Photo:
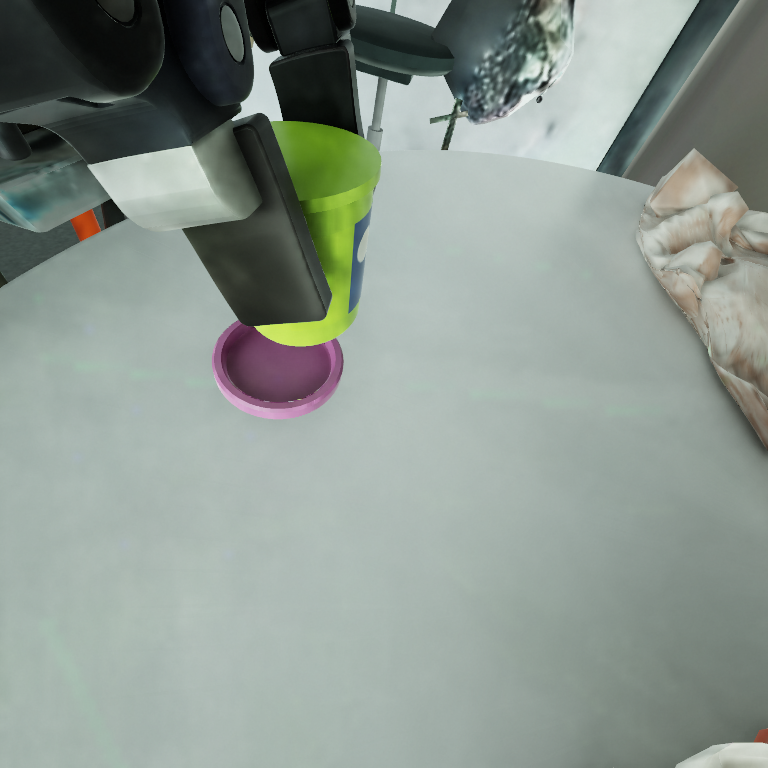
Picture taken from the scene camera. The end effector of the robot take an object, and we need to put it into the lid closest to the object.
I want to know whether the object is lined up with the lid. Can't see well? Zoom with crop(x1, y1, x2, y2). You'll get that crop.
crop(100, 50, 540, 490)
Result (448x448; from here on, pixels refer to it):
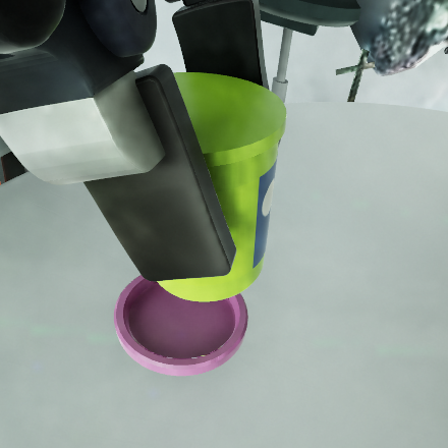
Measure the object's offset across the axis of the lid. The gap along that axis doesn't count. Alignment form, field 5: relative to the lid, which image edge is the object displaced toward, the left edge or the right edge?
Right edge
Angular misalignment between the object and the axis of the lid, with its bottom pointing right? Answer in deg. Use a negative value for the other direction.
6.4
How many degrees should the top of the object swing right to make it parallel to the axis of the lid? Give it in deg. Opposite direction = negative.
6.4
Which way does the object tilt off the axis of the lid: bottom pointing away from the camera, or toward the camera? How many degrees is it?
3.0 deg toward
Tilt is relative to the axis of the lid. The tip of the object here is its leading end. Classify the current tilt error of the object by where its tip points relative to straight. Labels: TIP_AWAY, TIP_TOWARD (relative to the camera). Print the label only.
TIP_TOWARD
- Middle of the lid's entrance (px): (182, 309)
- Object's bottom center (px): (209, 262)
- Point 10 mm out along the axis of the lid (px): (181, 291)
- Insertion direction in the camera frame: [-0.18, 0.59, 0.78]
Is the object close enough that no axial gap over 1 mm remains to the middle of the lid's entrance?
No
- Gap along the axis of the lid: 23.7 mm
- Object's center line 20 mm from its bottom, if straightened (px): (210, 209)
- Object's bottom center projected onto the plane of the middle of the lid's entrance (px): (208, 310)
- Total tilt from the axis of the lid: 7.1 deg
